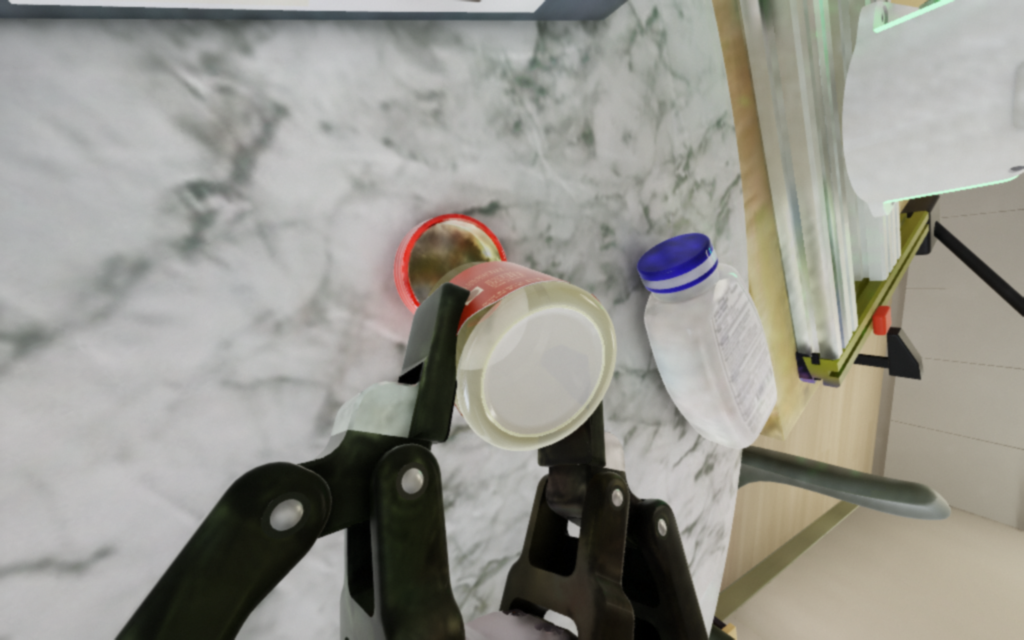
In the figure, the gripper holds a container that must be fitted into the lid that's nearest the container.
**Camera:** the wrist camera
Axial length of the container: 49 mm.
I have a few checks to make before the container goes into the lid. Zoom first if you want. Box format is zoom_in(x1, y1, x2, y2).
zoom_in(300, 140, 610, 450)
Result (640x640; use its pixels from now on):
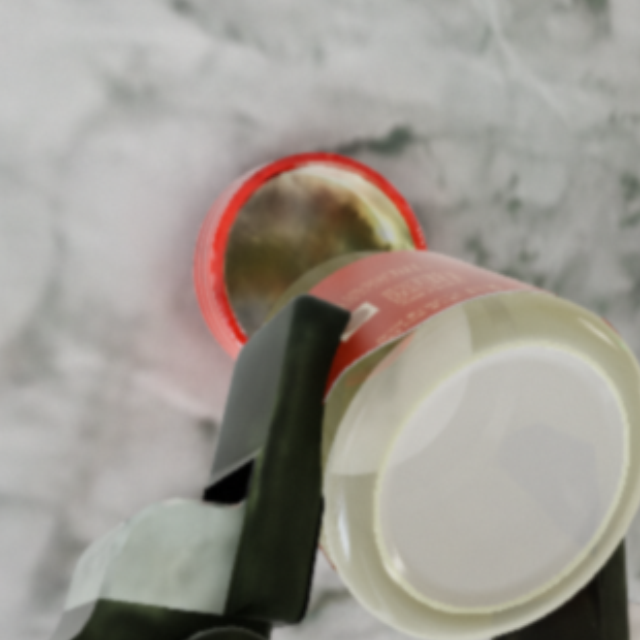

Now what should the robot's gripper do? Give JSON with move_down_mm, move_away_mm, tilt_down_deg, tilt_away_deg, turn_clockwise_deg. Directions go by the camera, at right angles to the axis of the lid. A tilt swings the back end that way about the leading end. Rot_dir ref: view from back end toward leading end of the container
{"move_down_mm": -16.6, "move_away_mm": -1.5, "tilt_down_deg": -12, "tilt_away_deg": 6, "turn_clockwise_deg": 0}

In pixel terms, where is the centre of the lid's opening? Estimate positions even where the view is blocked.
(331,272)

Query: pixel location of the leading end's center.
(368,367)

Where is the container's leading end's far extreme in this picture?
(470,370)

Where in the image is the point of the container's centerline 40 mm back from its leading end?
(478,458)

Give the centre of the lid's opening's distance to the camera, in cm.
13.8 cm

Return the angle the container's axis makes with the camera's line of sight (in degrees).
27°

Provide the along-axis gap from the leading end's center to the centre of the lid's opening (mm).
13.5 mm

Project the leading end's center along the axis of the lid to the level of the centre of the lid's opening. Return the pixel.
(336,361)
